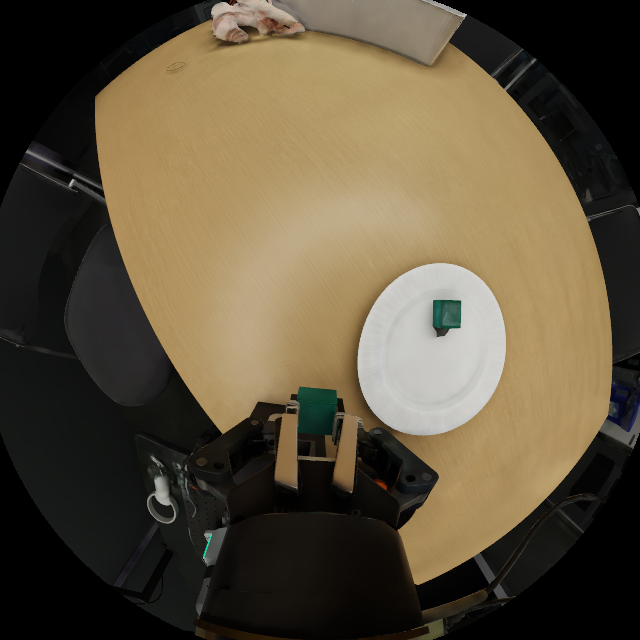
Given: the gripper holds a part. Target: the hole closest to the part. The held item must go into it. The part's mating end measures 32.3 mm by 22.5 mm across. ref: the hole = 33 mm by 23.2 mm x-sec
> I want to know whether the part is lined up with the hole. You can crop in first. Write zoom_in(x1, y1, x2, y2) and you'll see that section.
zoom_in(240, 360, 390, 510)
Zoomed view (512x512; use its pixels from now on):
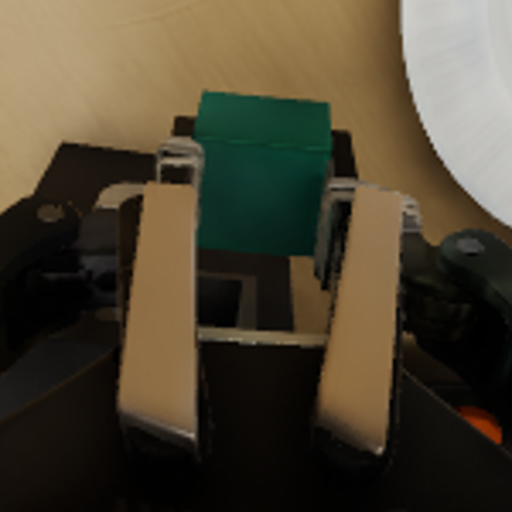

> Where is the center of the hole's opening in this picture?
x=180, y=297

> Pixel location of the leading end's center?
x=252, y=226

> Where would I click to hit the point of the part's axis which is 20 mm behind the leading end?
x=258, y=165

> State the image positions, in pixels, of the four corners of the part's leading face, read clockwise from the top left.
x=195, y=194, x=314, y=205, x=315, y=259, x=185, y=247

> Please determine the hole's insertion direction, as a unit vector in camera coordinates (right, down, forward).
[-0.11, 0.99, 0.07]

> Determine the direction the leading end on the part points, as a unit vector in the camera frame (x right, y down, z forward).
[-0.09, 0.97, 0.24]

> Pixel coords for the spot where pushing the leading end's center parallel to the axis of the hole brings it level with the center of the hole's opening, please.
x=243, y=298

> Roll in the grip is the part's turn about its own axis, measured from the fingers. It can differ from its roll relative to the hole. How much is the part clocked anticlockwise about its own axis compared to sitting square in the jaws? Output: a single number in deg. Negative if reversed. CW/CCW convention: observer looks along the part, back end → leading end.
-2

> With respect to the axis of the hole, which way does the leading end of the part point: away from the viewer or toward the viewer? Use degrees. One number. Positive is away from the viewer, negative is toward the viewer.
+10

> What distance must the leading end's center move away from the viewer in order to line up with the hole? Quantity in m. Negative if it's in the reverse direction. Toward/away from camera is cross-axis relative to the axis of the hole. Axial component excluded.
-0.0025

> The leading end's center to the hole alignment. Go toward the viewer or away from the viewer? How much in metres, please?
0.0025 m toward
